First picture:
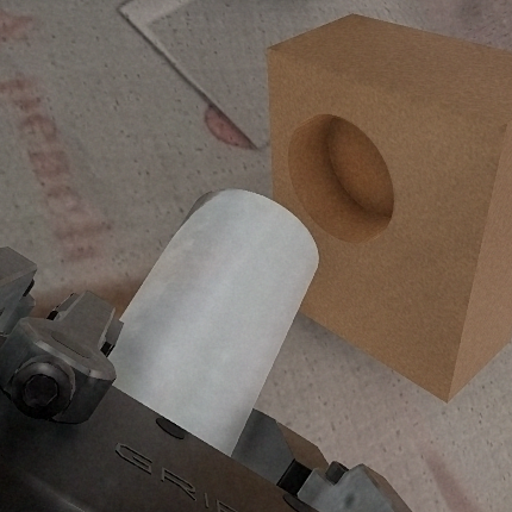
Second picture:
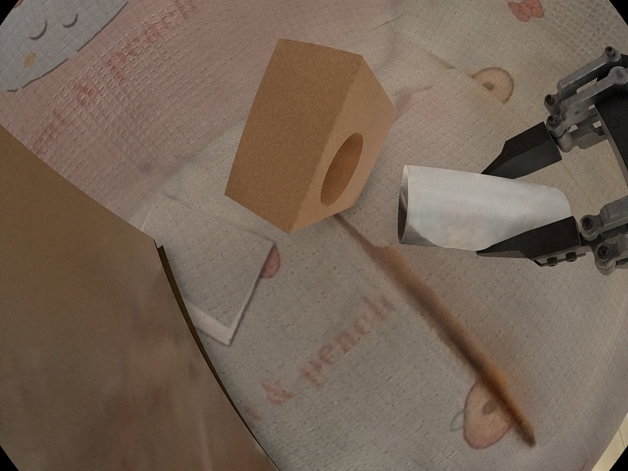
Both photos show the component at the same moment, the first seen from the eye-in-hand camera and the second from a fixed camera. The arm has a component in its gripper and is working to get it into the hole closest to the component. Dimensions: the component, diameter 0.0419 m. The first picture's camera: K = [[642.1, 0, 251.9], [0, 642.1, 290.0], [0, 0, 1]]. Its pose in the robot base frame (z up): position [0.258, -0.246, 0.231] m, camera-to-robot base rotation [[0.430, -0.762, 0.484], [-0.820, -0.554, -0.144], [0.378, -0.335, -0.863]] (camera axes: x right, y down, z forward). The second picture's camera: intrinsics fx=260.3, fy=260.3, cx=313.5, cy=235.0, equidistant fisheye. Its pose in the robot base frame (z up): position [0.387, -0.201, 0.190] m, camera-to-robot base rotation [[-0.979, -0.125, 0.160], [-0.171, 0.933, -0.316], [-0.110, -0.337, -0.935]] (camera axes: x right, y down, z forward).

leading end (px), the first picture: (253, 240)
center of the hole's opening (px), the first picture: (337, 181)
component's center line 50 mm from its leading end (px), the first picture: (179, 376)
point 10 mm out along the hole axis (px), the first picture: (316, 193)
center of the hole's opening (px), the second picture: (343, 170)
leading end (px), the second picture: (402, 204)
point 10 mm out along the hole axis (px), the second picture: (359, 178)
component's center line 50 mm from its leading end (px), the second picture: (487, 213)
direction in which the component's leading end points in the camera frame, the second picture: [-0.97, -0.09, 0.21]
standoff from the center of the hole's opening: 35.9 mm
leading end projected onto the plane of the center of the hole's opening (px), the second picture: (344, 174)
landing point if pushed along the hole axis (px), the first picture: (331, 193)
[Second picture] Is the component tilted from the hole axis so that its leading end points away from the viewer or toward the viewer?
toward
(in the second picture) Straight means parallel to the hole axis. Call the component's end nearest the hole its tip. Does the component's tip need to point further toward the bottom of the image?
No
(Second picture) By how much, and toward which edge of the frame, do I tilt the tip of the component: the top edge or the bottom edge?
23° toward the top edge
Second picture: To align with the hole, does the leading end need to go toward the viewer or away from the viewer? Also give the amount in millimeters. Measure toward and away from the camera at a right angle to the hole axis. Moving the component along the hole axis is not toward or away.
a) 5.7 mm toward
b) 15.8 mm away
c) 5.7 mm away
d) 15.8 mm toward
a
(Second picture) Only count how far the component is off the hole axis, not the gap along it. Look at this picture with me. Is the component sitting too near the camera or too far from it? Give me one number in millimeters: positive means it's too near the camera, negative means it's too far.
-5.7 mm
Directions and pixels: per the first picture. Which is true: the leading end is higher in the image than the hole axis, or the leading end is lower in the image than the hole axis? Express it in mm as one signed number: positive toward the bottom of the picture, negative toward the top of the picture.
2.4
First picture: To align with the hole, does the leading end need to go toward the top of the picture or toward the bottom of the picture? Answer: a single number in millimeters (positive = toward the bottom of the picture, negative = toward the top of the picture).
-2.4
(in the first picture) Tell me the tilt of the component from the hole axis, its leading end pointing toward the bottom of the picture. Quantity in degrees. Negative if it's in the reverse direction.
-24
